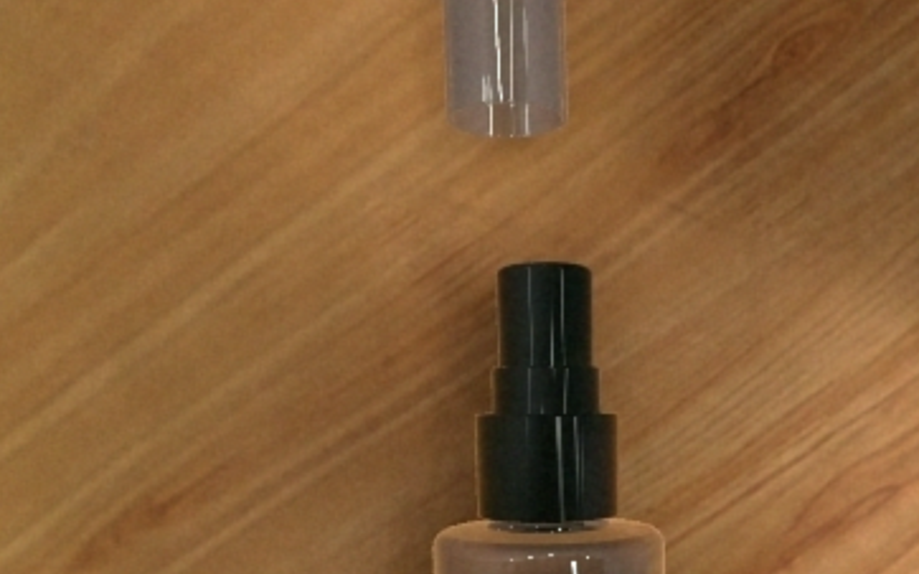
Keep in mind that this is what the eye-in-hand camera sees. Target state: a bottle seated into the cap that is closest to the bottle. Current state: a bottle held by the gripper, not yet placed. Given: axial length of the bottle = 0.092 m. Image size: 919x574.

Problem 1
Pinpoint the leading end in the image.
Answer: (544, 268)

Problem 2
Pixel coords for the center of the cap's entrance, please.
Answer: (507, 121)

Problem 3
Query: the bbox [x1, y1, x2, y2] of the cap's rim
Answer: [452, 103, 562, 136]

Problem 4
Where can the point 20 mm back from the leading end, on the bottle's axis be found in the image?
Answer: (546, 402)

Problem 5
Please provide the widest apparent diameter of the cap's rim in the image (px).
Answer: 110

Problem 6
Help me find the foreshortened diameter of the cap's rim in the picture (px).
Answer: 33

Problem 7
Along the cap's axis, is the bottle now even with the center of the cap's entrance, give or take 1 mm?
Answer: No

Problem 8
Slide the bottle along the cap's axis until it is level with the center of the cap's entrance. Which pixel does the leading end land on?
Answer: (539, 95)

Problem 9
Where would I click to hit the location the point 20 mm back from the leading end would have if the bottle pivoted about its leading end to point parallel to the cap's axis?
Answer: (548, 402)

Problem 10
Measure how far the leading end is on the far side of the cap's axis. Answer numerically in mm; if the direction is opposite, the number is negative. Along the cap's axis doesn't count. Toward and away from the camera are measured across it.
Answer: -12.4

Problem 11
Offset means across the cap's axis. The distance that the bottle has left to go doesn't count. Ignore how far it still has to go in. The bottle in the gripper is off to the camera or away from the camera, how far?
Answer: To the camera, 12.4 mm.

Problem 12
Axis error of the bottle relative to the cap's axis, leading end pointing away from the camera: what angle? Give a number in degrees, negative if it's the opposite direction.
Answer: 1

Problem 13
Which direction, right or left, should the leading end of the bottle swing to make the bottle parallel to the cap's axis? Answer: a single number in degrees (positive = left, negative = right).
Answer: 1
